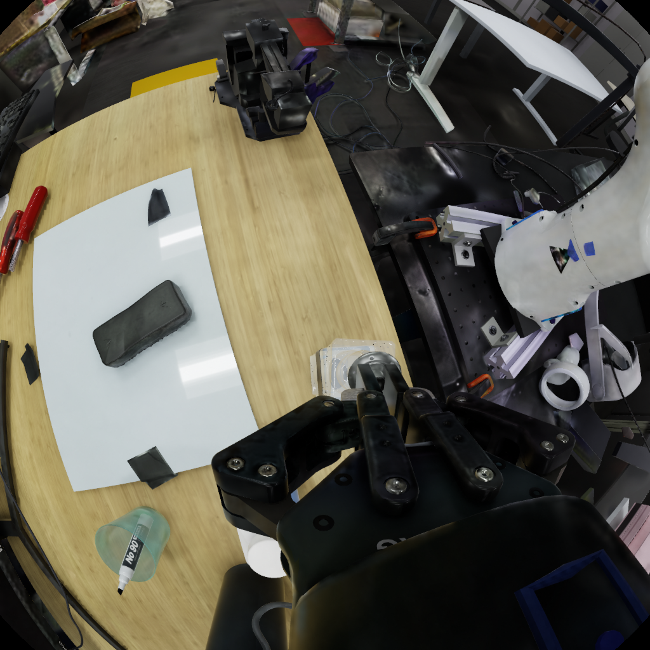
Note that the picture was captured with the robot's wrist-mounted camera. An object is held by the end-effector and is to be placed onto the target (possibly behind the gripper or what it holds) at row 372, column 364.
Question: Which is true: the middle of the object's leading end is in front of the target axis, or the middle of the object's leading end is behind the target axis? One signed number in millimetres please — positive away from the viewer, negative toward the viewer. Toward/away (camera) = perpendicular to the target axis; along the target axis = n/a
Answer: -3.7
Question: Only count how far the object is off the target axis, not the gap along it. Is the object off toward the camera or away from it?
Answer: toward
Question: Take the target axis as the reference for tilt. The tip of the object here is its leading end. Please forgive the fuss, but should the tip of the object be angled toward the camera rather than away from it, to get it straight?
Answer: Yes
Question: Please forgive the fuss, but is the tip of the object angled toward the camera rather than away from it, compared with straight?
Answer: No
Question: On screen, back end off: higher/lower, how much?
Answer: Lower, 29°
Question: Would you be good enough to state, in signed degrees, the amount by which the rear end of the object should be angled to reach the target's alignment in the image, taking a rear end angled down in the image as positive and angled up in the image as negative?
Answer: -29°
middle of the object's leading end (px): [374, 376]
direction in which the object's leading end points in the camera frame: [0.00, -0.32, 0.95]
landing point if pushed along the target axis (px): [359, 376]
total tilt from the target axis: 30°
